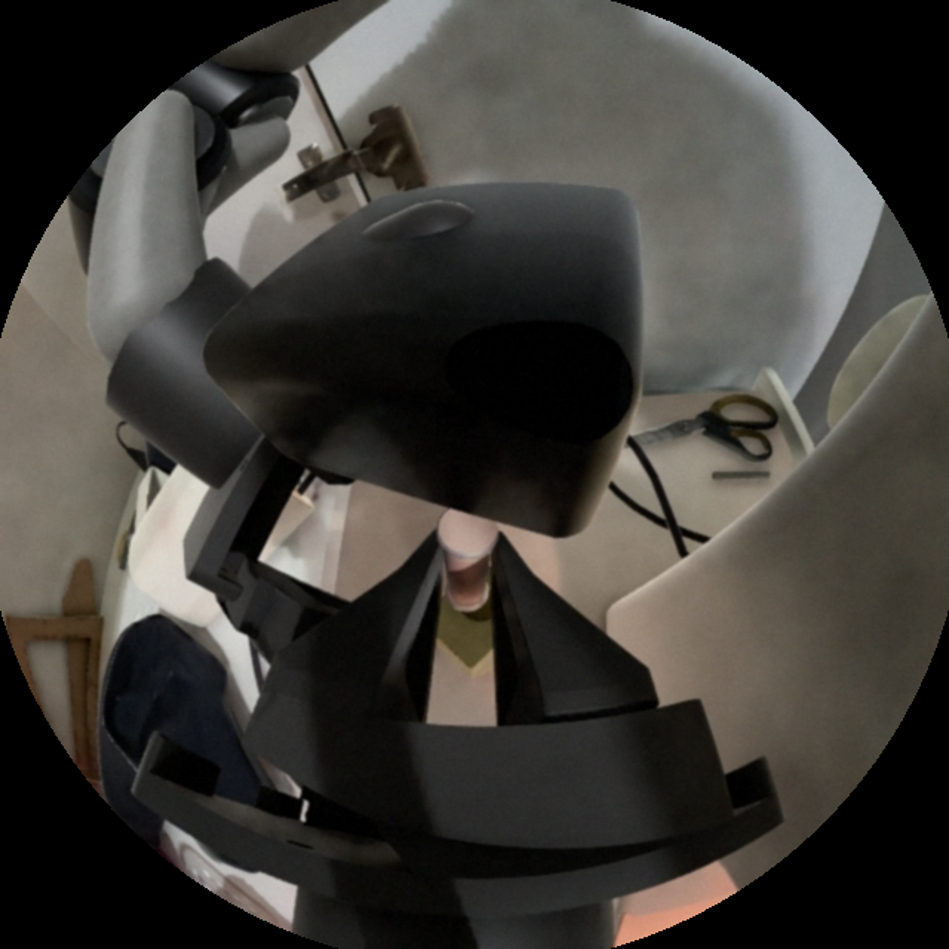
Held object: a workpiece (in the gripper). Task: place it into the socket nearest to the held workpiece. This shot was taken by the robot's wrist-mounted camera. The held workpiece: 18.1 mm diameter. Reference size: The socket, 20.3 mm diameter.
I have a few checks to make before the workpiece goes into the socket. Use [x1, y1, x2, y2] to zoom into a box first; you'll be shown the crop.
[370, 510, 570, 710]
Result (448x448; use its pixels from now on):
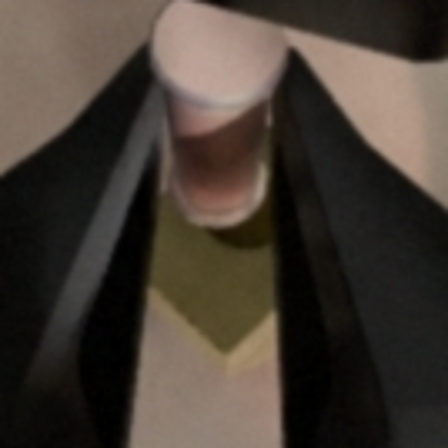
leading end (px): (216, 183)
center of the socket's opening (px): (246, 206)
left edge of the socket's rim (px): (199, 205)
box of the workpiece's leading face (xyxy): [168, 139, 265, 228]
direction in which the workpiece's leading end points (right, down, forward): [-0.02, 0.65, 0.76]
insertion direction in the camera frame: [-0.01, 0.65, 0.76]
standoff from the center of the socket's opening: 0.027 m
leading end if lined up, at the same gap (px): (249, 161)
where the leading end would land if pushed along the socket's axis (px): (217, 225)
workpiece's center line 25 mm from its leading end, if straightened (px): (215, 128)
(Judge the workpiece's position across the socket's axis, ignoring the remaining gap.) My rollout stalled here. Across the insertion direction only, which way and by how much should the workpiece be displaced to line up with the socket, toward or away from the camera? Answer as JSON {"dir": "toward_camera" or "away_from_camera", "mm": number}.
{"dir": "away_from_camera", "mm": 5}
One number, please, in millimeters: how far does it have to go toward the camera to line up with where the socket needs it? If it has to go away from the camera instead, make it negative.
-5 mm
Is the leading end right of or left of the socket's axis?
left
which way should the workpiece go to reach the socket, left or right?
right
